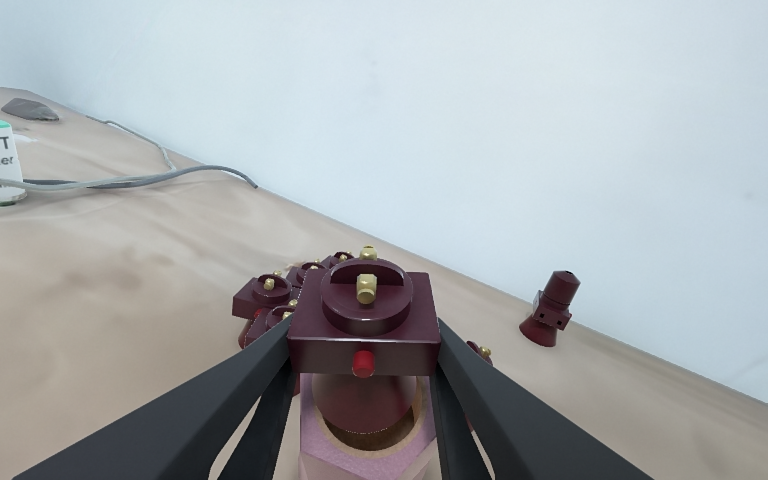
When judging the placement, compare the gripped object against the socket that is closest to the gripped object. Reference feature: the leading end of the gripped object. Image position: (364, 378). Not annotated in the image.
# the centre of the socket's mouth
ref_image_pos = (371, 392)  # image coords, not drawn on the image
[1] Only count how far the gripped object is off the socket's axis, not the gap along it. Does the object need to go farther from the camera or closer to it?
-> Closer to the camera, by 1.9 mm.
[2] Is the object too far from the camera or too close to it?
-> Too far from the camera, by 1.9 mm.
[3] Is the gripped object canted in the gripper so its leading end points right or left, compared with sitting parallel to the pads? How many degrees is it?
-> Right, 0.1°
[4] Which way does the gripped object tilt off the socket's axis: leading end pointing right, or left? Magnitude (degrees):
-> Right, 1.4°
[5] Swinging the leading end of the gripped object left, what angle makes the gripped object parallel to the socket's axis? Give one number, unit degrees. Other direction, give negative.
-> 1.4
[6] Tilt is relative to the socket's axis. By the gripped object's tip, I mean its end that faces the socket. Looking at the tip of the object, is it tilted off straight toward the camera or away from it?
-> Toward
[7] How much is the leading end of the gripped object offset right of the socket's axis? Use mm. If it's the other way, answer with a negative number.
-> -3.2
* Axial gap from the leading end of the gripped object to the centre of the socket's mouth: 7.6 mm
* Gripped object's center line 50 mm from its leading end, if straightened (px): (369, 304)
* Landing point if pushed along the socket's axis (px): (364, 387)
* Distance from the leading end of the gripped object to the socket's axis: 3.8 mm
